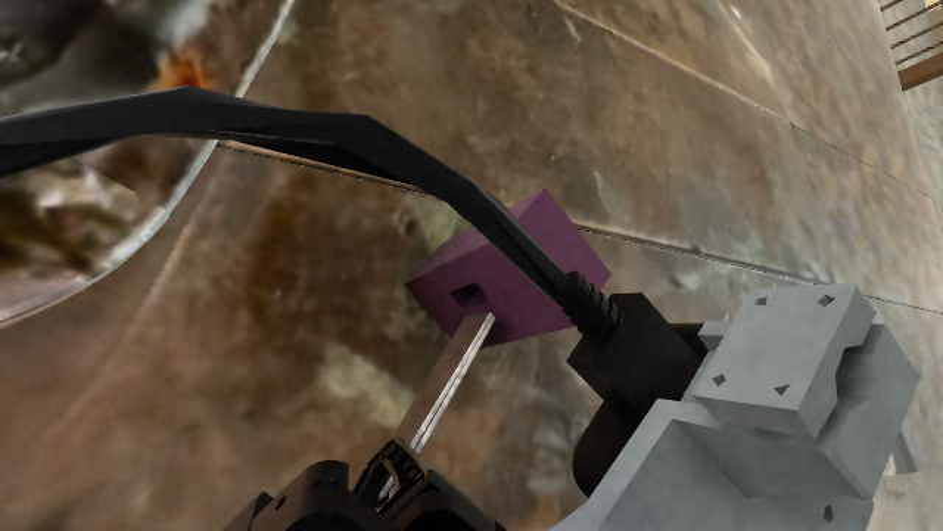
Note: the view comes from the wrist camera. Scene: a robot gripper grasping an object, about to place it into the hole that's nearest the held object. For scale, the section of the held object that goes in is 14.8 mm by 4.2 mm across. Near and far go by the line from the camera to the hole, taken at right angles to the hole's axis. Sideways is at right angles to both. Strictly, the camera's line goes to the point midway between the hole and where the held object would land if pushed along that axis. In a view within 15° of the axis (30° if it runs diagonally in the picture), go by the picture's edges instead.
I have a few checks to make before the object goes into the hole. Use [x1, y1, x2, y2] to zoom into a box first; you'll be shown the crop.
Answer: [350, 270, 570, 490]
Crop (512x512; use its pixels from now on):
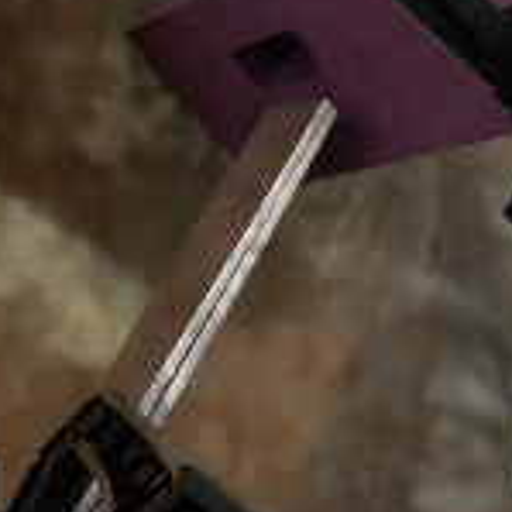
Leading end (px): (303, 108)
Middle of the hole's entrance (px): (276, 61)
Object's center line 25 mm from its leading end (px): (235, 224)
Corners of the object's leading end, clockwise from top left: (267, 104), (327, 96), (341, 112), (280, 120)
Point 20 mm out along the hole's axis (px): (211, 137)
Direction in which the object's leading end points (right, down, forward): [0.45, -0.69, 0.57]
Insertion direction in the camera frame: [0.54, -0.61, 0.58]
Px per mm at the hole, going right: 5.7
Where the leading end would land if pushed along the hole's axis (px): (324, 82)
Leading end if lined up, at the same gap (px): (254, 86)
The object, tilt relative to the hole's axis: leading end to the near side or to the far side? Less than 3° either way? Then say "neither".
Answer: neither
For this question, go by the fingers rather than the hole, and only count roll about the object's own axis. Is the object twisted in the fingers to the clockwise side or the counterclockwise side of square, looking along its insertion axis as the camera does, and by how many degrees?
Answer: the clockwise side, 9 degrees
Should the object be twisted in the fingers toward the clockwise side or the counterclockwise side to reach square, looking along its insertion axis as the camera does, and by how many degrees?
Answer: the counterclockwise side, 9 degrees
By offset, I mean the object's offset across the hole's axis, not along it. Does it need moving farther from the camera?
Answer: Yes.
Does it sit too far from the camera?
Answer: No.
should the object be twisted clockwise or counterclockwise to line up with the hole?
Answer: counterclockwise
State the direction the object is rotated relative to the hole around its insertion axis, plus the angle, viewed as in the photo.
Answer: clockwise, 10°
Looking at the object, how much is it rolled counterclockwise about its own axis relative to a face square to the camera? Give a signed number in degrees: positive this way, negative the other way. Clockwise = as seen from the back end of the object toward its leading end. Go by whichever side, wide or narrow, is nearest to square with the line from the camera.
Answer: -33
